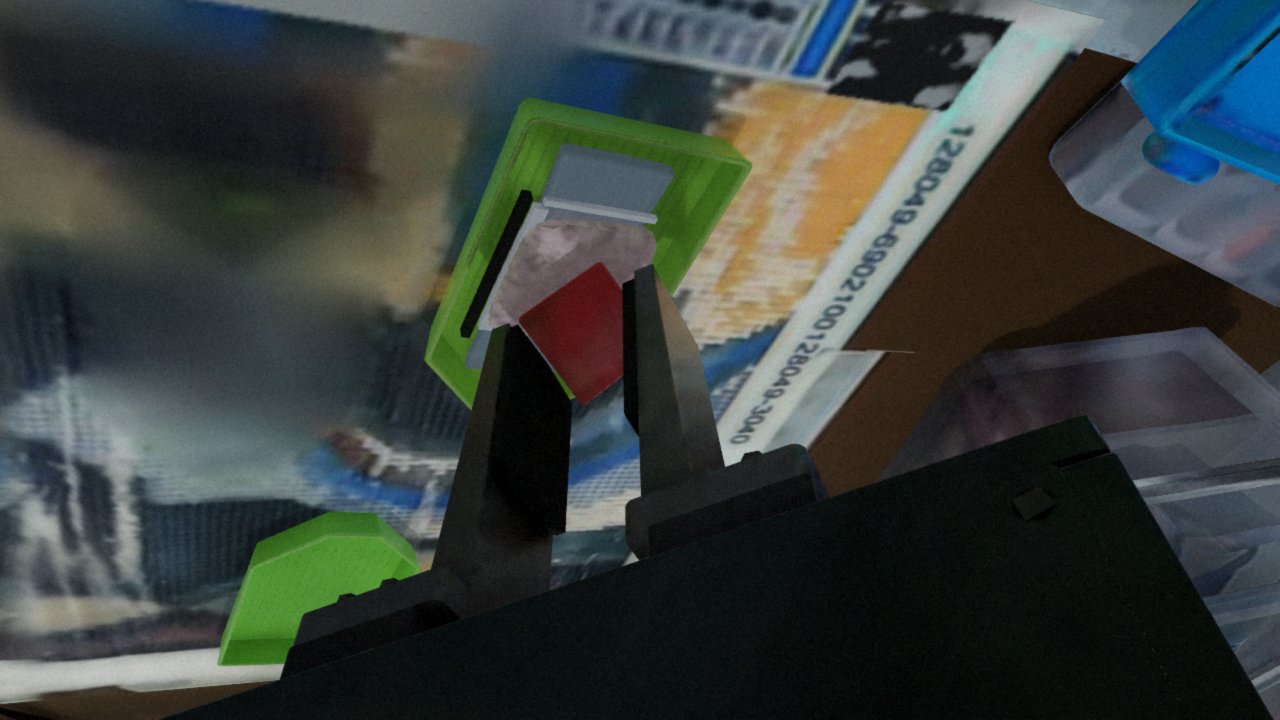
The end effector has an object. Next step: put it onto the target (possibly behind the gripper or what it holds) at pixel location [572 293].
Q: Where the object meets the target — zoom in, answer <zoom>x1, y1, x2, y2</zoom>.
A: <zoom>420, 180, 740, 500</zoom>
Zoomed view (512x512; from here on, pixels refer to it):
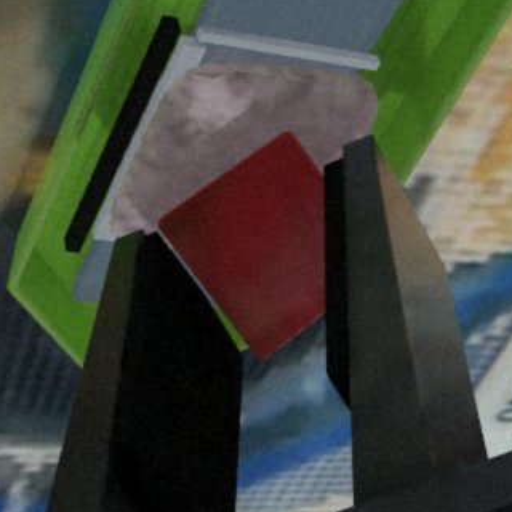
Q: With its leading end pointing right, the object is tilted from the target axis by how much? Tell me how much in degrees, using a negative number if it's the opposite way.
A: 14
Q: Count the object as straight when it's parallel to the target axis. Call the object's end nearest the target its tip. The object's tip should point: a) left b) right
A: a
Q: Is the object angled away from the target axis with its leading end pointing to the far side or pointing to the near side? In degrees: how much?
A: 33° to the far side
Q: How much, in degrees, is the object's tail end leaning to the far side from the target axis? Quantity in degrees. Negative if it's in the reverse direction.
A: -33
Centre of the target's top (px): [244, 181]
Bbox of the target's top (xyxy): [109, 82, 386, 265]
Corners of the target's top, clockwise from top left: [188, 82], [386, 113], [292, 265], [109, 246]
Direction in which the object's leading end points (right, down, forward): [0.10, -0.40, 0.91]
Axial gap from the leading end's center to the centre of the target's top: 11 mm
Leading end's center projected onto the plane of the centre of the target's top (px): [259, 181]
